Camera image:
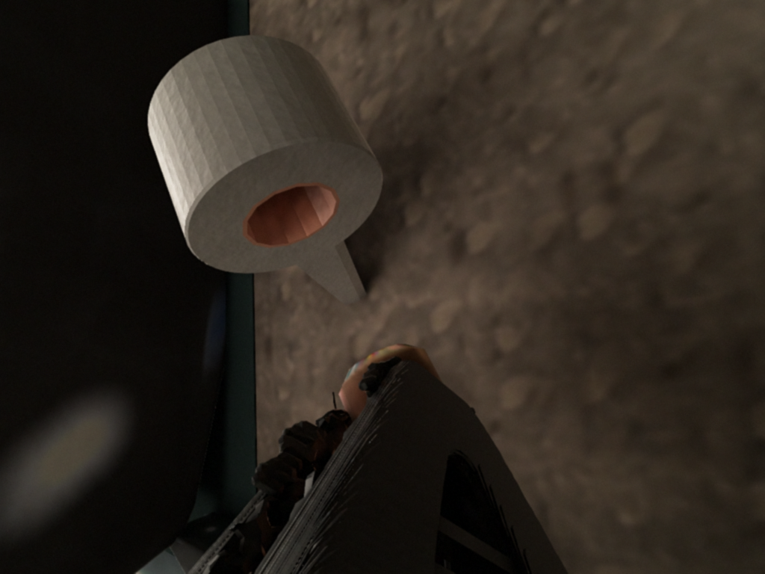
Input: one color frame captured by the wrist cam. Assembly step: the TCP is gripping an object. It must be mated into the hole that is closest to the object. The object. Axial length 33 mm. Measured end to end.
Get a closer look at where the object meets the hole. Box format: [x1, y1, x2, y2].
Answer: [70, 60, 450, 440]
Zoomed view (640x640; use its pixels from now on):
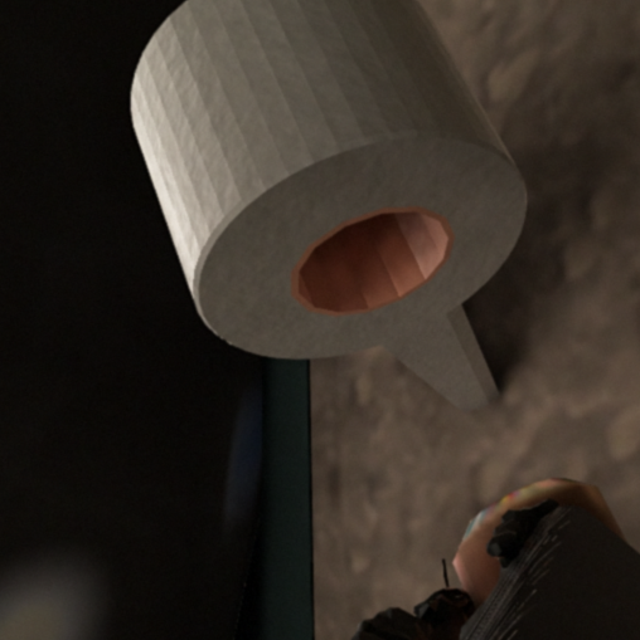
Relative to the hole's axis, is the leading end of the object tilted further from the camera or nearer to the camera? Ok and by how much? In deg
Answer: Further, 5°
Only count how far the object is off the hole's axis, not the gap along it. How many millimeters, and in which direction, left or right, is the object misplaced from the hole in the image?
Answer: 2.9 mm, right
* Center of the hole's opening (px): (375, 265)
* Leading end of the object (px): (518, 506)
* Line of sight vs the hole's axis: 57°
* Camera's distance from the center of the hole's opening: 8.8 cm
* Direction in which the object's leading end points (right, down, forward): [-0.43, -0.80, 0.42]
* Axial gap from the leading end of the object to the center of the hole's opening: 32.7 mm
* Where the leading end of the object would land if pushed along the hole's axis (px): (398, 255)
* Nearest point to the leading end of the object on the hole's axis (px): (492, 519)
